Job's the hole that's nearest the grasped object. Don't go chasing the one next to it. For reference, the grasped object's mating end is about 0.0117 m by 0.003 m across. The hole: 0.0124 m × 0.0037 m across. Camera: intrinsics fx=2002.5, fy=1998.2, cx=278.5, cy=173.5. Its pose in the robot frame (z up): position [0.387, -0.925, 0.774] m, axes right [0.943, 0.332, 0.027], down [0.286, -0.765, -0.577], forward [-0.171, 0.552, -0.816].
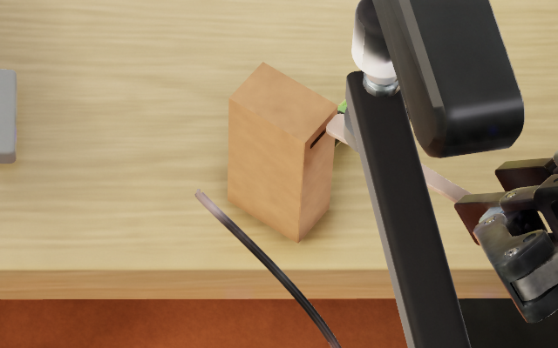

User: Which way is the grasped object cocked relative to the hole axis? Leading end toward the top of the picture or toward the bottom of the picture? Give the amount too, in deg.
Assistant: 0.3° down
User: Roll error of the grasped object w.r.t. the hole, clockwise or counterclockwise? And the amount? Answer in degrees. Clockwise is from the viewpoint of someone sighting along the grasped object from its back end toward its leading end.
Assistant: 0.3° counterclockwise
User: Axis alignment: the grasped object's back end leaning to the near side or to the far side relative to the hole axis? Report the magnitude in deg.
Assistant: 0.1° to the near side
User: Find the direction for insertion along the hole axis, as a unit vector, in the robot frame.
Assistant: [-0.96, 0.28, 0.00]
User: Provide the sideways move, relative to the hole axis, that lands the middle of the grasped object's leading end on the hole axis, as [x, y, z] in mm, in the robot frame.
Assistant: [-2.1, -7.3, -5.0]
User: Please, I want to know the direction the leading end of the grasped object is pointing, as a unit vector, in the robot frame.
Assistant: [-0.96, 0.28, 0.00]
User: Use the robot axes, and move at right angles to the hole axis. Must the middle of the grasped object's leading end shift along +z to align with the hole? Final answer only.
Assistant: no
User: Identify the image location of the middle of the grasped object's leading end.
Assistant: x=330, y=121
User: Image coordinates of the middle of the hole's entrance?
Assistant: x=318, y=138
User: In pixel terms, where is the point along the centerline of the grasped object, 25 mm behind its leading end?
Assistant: x=378, y=148
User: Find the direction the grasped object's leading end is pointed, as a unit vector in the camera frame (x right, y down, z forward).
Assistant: [-0.81, -0.49, 0.32]
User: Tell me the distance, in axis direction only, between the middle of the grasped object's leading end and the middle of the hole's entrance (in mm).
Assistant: 1
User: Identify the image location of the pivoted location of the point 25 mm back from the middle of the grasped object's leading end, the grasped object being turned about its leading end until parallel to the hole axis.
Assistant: x=378, y=149
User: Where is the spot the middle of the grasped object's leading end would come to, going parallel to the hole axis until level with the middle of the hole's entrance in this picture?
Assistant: x=328, y=120
